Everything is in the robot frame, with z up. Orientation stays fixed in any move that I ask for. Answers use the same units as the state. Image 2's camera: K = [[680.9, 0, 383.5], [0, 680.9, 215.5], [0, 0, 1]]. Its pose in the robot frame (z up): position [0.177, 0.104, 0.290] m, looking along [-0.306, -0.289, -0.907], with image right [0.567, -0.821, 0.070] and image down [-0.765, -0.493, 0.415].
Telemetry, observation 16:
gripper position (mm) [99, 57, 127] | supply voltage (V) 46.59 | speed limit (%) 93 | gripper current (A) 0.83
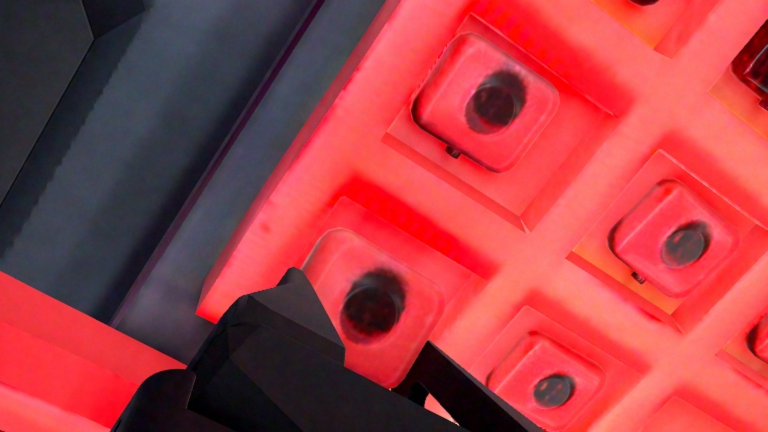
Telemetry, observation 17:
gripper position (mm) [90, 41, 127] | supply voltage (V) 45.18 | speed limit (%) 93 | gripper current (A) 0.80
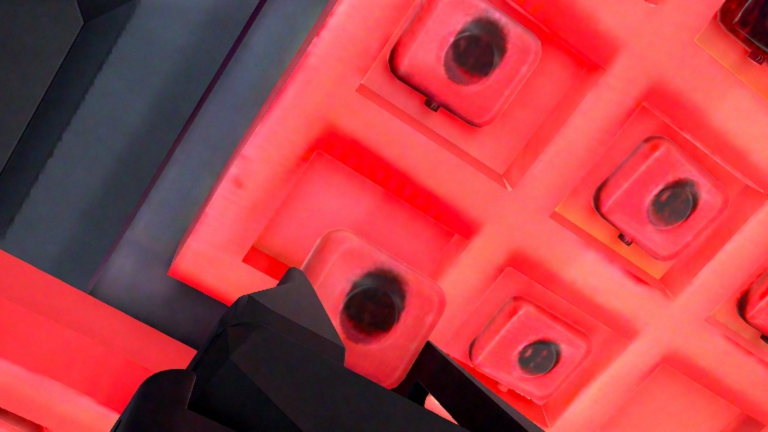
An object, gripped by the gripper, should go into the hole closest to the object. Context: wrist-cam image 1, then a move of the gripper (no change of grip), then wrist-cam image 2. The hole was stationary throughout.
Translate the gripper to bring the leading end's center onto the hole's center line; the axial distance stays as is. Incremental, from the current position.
[-2, -2, 0]
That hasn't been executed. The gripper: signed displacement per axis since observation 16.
[-9, -16, 0]
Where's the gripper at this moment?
[90, 41, 127]
